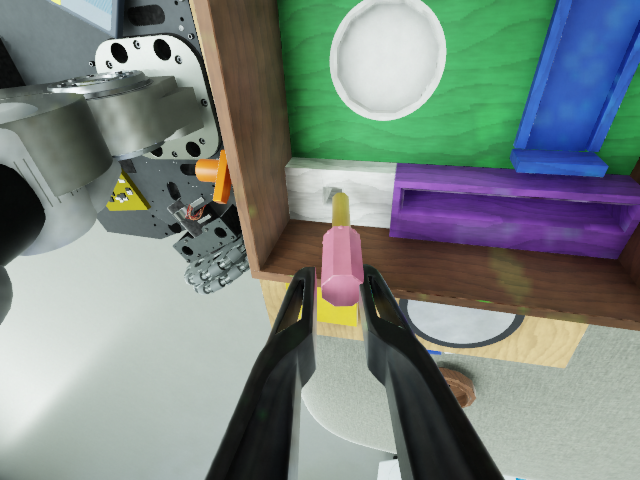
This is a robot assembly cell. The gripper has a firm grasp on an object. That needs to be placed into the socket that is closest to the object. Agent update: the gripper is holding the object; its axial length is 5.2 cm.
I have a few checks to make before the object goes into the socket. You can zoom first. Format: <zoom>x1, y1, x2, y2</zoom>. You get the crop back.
<zoom>270, 140, 380, 250</zoom>
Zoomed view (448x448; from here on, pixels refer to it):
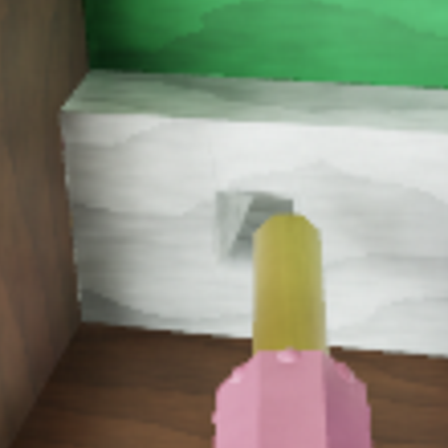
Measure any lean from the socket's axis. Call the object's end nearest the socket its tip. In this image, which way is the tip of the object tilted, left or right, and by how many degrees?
Left, 10.4 degrees
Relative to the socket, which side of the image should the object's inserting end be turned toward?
Right
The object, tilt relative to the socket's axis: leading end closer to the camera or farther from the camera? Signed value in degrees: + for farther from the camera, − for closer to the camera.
4.7
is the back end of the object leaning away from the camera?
no
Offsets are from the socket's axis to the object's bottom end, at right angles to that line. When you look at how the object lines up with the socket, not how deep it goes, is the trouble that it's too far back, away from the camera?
No
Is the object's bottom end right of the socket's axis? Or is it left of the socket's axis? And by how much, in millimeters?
right, 2.5 mm
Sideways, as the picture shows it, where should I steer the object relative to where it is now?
Further left
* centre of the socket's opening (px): (258, 232)
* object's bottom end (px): (287, 228)
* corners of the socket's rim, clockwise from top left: (216, 192), (298, 198), (298, 271), (219, 264)
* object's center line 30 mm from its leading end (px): (292, 415)
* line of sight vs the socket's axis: 31.0°
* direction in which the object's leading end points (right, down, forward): [0.04, -0.58, 0.82]
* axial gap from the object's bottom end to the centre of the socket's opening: 8.7 mm
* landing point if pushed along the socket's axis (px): (303, 186)
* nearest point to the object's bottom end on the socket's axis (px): (239, 275)
